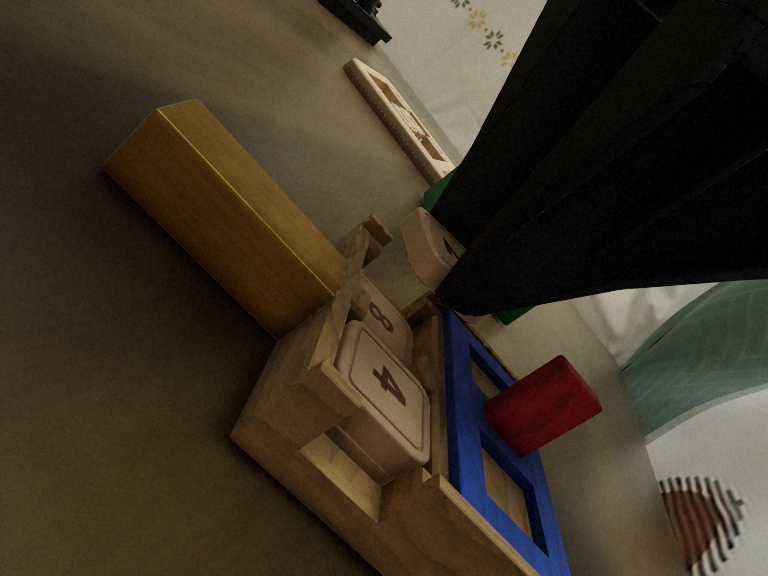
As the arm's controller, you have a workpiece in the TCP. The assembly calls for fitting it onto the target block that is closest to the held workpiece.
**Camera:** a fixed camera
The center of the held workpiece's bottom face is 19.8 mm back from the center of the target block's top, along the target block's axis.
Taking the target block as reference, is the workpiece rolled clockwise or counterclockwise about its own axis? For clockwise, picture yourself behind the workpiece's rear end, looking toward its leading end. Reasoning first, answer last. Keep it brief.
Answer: Across its leading end, its midline runs from (402, 243) to (467, 301)
Matched to the target block, that would run from (402, 236) to (469, 308)
So it's rolled about 16° counterclockwise
=> Counterclockwise

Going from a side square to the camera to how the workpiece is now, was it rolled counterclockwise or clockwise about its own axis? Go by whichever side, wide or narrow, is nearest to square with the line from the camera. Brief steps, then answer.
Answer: Across its leading end, its midline runs from (402, 243) to (467, 301)
Square to the camera, that would run from (404, 233) to (468, 314)
So it's rolled about 34° counterclockwise
=> Counterclockwise

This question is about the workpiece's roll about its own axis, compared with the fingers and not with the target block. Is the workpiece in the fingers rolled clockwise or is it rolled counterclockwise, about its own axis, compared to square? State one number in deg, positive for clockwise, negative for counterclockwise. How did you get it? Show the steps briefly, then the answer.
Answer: Across its leading end, its midline runs from (402, 243) to (467, 301)
Square in the fingers, that would run from (402, 242) to (467, 302)
So it's rolled about 2° counterclockwise
=> -2

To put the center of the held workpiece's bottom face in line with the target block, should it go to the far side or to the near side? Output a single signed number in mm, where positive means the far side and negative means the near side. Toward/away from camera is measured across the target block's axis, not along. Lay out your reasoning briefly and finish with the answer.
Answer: Leading end at (436, 273), target block at (381, 317)
Gap along the axis ≈ 19.8 mm
Pushed straight on, it lands at (381, 314)
Its miss has a component of 1.9 px to the far side
Scale that way ≈ 1.22 px/mm
Offset = 1.9 / 1.22 = 1.6 mm
=> -1.6

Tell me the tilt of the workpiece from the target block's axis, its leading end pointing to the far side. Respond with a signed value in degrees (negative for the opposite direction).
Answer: 1

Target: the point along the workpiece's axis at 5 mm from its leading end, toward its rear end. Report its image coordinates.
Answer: (450, 262)

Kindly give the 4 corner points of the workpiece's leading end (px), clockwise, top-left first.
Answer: (396, 216), (456, 273), (478, 333), (410, 273)

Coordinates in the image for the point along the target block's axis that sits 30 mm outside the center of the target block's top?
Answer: (467, 253)

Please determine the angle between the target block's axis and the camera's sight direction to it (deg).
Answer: 70°

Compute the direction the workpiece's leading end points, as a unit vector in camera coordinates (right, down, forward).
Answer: [-0.73, 0.59, 0.34]

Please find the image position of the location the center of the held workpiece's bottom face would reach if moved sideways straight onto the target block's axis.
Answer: (436, 276)

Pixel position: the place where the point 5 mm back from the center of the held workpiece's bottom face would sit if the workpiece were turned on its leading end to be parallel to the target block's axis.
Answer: (450, 262)
